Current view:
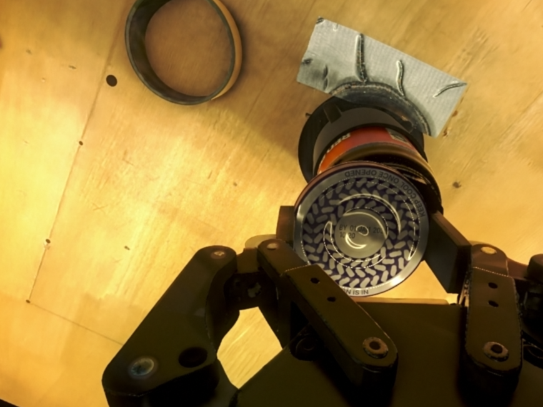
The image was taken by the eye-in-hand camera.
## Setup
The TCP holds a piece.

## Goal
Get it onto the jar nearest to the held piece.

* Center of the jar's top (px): (383, 227)
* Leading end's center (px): (357, 228)
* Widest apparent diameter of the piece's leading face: 137 px
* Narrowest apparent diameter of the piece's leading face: 127 px
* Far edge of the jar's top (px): (393, 274)
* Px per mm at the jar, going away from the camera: 1.7
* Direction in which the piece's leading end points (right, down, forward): [0.00, -0.25, 0.97]
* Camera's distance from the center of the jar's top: 17.8 cm
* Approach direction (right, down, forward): [0.09, -0.43, 0.90]
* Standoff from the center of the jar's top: 7.3 mm
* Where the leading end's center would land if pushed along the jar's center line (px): (356, 221)
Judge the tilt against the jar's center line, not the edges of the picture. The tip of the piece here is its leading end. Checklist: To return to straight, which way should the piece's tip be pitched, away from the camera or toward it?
The tip should be pitched 9° toward the camera.
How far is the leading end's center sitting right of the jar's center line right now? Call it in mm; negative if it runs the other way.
-12.6
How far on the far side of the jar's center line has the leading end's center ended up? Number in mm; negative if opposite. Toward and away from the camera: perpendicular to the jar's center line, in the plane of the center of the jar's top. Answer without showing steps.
-6.8
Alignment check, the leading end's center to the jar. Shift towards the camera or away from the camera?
Away
